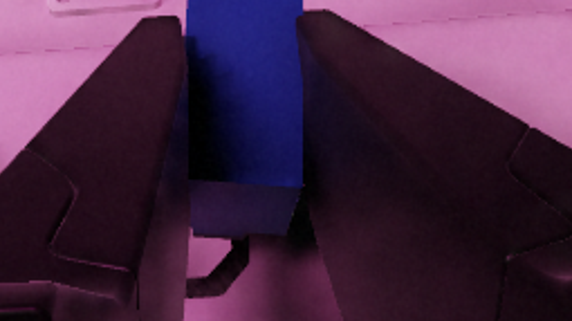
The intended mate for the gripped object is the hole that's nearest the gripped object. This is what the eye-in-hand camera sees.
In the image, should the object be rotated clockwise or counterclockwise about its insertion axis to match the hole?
counterclockwise
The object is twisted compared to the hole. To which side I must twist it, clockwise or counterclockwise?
Counterclockwise
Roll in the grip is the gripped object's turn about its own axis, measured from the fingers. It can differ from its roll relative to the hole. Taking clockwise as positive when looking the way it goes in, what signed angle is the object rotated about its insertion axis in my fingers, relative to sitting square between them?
7°
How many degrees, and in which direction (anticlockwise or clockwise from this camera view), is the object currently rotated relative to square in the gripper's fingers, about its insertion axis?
7°, clockwise
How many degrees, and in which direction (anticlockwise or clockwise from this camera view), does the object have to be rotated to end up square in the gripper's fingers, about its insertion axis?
7°, anticlockwise
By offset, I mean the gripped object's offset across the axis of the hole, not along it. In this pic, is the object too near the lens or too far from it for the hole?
Too far
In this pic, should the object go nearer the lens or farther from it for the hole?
Nearer
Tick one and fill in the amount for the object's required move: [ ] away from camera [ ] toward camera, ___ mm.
Toward camera, 2 mm
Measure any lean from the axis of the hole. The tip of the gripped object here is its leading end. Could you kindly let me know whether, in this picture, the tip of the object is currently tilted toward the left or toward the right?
The tip is tilted toward the left.
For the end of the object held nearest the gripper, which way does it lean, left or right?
right
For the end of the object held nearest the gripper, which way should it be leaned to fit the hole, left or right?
left
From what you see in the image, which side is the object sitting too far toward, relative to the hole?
The right
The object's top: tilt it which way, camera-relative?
Away from the camera.
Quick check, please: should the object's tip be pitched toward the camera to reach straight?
Yes
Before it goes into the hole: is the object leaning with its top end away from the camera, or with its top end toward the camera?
toward
